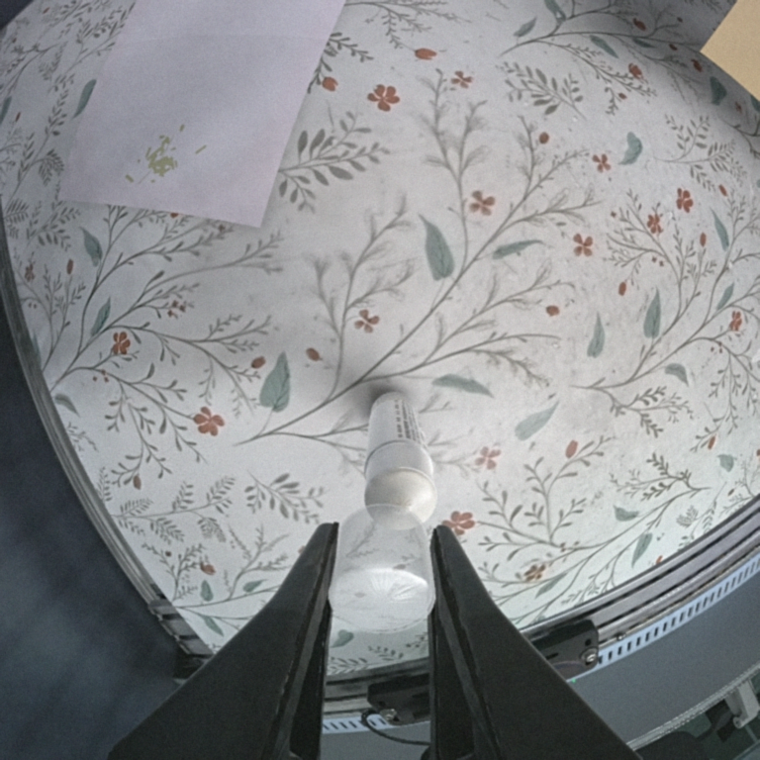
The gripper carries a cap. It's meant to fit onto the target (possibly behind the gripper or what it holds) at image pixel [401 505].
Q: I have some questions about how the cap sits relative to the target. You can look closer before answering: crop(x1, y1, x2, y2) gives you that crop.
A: crop(300, 450, 480, 630)
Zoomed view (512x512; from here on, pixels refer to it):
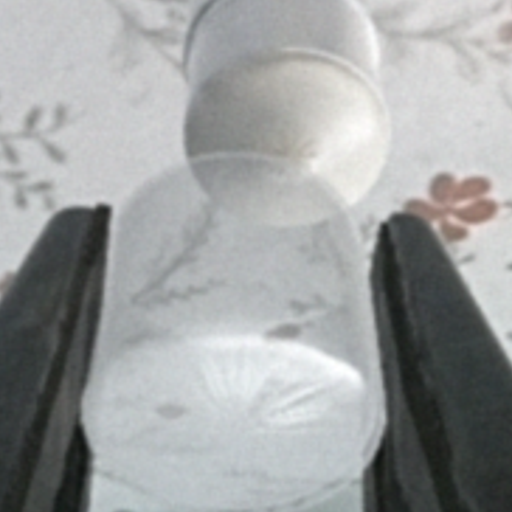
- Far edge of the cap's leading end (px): [240, 353]
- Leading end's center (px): [235, 259]
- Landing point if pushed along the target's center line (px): [236, 191]
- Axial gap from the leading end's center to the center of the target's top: 12.6 mm

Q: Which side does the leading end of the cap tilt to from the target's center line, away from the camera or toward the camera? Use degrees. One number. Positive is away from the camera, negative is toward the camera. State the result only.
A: 1

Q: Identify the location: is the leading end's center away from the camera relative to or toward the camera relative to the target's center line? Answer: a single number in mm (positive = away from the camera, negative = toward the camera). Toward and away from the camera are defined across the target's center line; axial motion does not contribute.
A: 4.5

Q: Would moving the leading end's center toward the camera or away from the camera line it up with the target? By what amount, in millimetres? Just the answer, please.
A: Toward, 4.5 mm

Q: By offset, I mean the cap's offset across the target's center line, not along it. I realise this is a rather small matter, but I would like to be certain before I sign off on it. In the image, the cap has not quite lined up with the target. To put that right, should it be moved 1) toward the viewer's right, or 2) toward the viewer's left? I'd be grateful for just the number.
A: 1

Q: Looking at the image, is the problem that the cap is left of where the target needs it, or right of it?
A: It's left of it.
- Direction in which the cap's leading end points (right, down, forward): [0.01, -0.21, 0.98]
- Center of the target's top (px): [288, 156]
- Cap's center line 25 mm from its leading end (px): [233, 429]
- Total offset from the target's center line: 7.4 mm
